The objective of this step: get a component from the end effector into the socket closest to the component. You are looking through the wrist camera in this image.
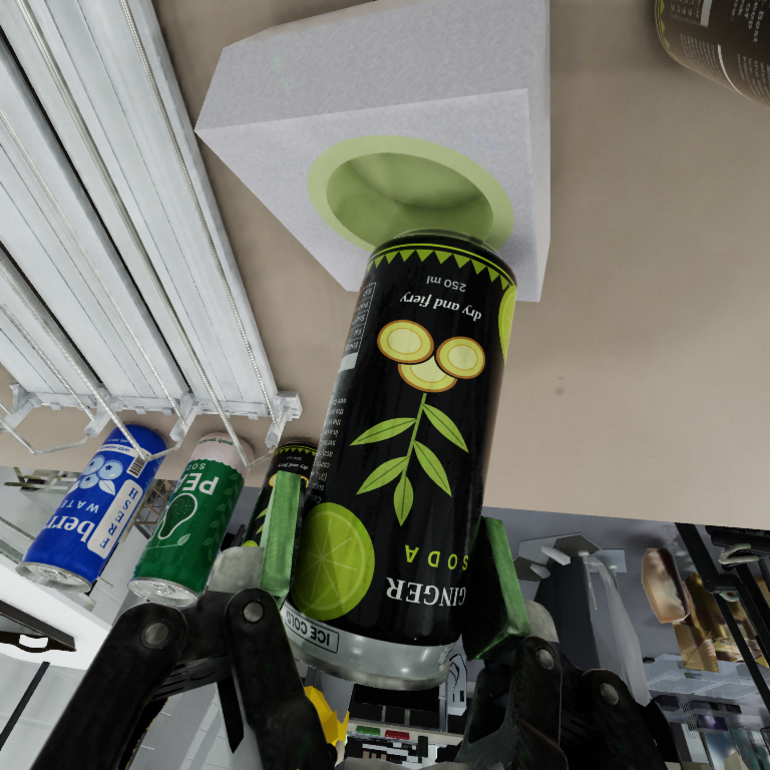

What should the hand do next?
Swing the component's tail end 4 degrees away from the camera, pivoting on its leading end. Move the component 16.7 mm left and 16.7 mm toward the camera. Then slide it straight in.

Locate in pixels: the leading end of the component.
(443, 264)

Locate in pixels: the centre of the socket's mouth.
(408, 215)

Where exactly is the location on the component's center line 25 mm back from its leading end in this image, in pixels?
(431, 323)

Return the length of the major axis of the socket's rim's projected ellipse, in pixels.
171 px

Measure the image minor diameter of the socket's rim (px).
99 px

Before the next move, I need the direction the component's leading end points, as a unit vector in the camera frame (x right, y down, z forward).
[0.22, -0.94, 0.25]

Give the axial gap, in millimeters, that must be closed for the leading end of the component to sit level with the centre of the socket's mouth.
6.6 mm

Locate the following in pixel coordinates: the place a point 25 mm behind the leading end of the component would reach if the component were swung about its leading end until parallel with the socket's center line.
(430, 324)

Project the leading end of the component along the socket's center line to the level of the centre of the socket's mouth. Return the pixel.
(447, 248)
